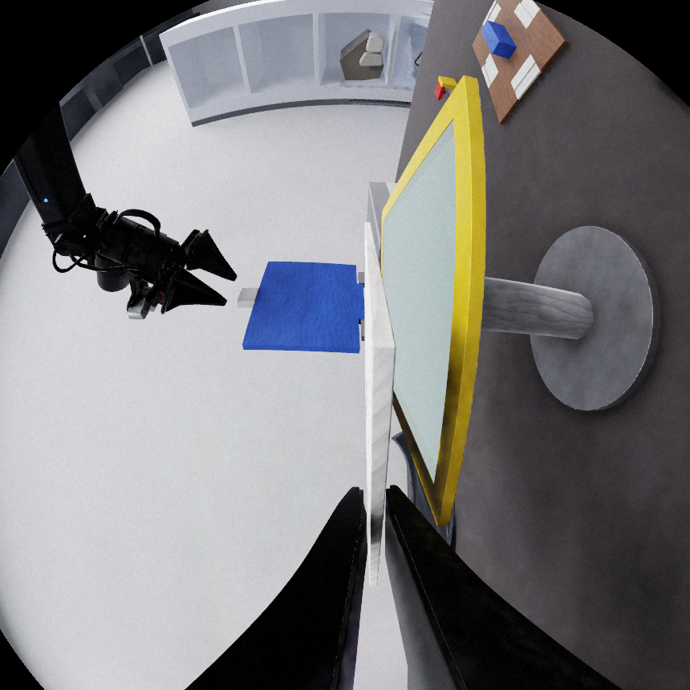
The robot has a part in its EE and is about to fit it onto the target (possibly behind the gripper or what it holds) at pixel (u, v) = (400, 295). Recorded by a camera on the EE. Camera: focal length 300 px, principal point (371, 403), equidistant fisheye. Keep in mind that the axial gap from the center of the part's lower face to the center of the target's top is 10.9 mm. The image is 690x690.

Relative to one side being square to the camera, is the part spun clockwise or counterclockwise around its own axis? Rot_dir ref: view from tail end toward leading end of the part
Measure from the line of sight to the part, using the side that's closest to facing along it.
Clockwise
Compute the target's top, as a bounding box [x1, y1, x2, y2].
[379, 72, 463, 529]
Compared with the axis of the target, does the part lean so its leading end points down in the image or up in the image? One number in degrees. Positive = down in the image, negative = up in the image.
0
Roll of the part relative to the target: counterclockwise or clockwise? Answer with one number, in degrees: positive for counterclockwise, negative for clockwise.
-18
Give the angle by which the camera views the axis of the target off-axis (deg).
80°
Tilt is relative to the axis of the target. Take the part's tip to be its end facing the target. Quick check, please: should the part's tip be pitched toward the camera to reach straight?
No
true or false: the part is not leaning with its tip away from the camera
true
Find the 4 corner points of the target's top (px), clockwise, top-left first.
(463, 72), (437, 529), (379, 370), (381, 211)
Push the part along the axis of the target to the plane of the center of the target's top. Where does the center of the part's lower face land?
(399, 372)
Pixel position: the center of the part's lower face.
(373, 372)
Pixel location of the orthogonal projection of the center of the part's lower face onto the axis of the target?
(373, 295)
